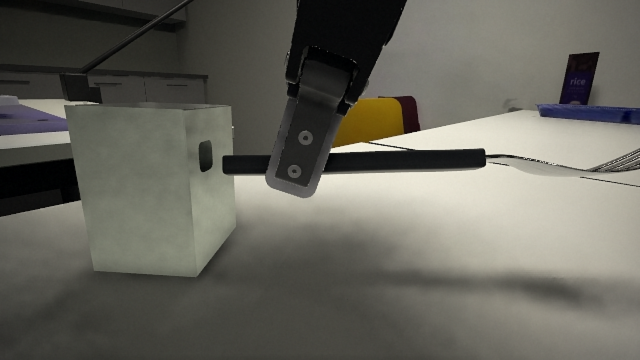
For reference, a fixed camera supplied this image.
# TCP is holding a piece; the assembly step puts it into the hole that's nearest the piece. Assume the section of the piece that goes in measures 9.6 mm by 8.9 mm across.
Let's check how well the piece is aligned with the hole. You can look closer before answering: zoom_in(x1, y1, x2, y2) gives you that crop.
zoom_in(180, 100, 280, 200)
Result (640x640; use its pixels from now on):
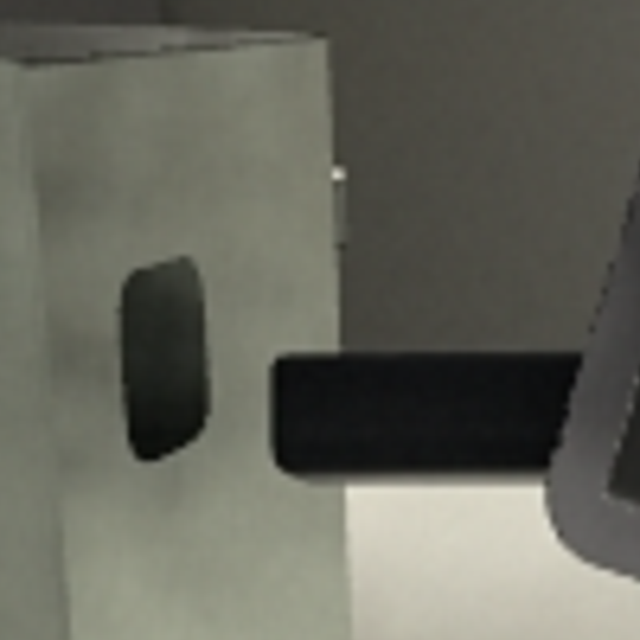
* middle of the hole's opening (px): (166, 359)
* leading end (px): (288, 421)
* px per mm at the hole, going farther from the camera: 6.2
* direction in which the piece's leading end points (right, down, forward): [-1.00, 0.02, 0.05]
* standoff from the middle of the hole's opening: 6.4 mm
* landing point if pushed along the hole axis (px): (198, 417)

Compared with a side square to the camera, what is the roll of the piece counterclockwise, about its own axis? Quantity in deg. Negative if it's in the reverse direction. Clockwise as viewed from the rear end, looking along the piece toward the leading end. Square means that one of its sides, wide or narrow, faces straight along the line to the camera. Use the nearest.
-9

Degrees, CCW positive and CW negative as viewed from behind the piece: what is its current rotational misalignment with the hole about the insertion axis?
-21°

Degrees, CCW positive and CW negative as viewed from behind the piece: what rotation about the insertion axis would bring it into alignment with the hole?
21°

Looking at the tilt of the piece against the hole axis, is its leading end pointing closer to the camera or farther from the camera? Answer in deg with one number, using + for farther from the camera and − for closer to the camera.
0

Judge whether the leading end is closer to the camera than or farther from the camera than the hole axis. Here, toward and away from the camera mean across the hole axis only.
farther

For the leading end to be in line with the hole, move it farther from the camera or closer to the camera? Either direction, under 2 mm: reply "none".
closer
